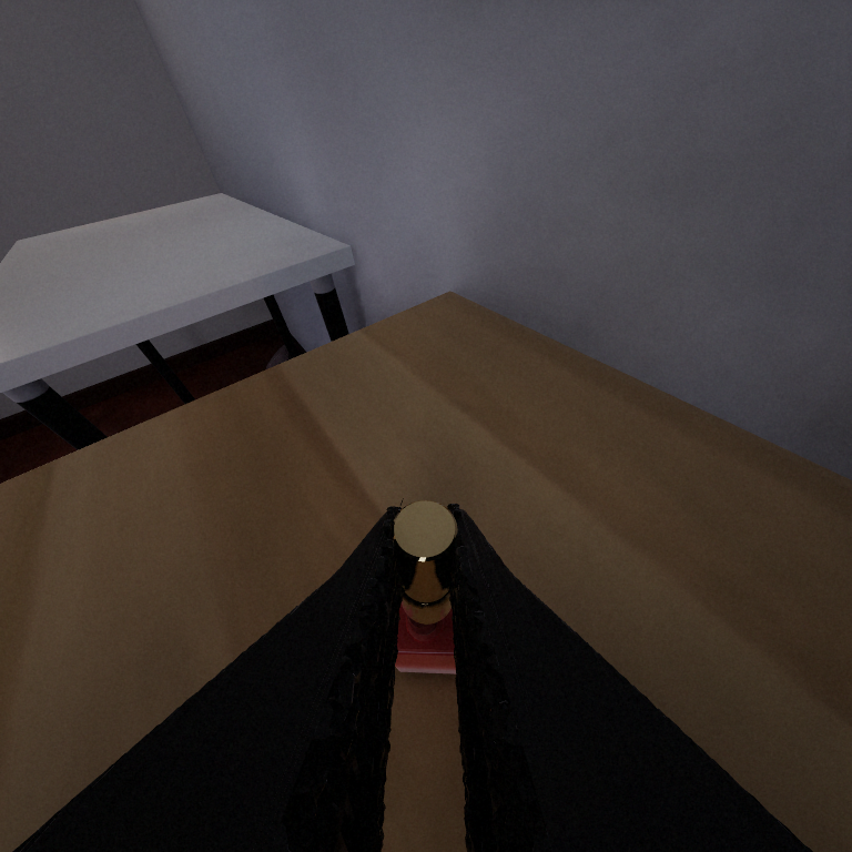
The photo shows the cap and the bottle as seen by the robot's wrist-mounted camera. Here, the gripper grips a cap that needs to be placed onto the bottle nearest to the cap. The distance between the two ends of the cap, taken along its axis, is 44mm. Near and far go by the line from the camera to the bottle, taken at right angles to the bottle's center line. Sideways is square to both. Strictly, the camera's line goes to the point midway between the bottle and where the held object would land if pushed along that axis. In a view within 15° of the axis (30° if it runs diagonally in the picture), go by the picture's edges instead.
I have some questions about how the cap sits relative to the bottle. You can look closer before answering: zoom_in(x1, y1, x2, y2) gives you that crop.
zoom_in(370, 520, 500, 650)
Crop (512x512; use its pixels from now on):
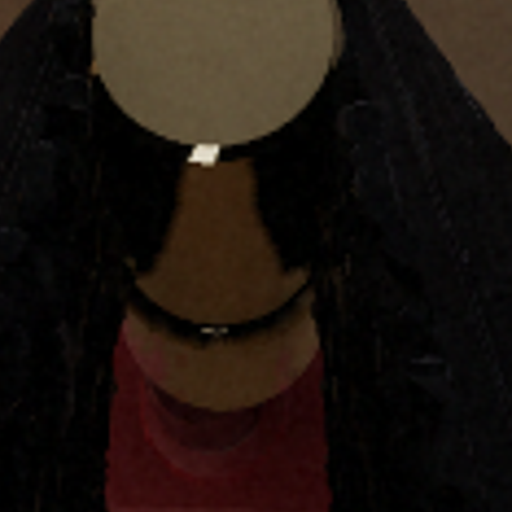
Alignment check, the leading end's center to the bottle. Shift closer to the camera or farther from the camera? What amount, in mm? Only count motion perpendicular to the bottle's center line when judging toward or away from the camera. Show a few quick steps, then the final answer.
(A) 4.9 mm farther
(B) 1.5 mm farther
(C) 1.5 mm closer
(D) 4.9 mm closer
Leading end at x=223, y=290, bottle at x=201, y=361
Gap along the axis ≈ 18.7 mm
Pushed straight on, it lands at x=245, y=362
Its miss has a component of 18.0 px closer to the camera
Scale that way ≈ 11.82 px/mm
Offset = 18.0 / 11.82 = 1.5 mm
Answer: B
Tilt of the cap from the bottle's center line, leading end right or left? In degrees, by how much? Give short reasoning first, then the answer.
Leading end at x=223, y=290
30 mm back along its center line: x=217, y=130
If it were straight, that would be at x=175, y=130
The difference has a component of 39.5 px right
At about 15.55 px/mm, that's 39.5 / 15.55 = 2.5 mm
Its upper end leans asin(2.5 / 30) = 5° that way, so its leading end points left
Answer: left, 5 degrees
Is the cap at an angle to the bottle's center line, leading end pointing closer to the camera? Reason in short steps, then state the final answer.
If it were straight, the cap would be seen about 19° from end-on
It's seen about 18° from end-on
Its upper end leans 19 - 18 = 1° closer to the camera, so its leading end points farther from the camera
Answer: no
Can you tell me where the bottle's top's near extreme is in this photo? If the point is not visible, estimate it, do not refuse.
x=221, y=421
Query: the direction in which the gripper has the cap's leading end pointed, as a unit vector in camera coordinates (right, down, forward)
[0.02, 0.70, 0.71]
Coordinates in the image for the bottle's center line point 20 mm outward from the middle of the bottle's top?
x=172, y=285
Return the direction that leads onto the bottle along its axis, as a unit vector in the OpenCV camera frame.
[0.11, 0.70, 0.71]
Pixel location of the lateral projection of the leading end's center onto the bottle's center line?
x=174, y=290
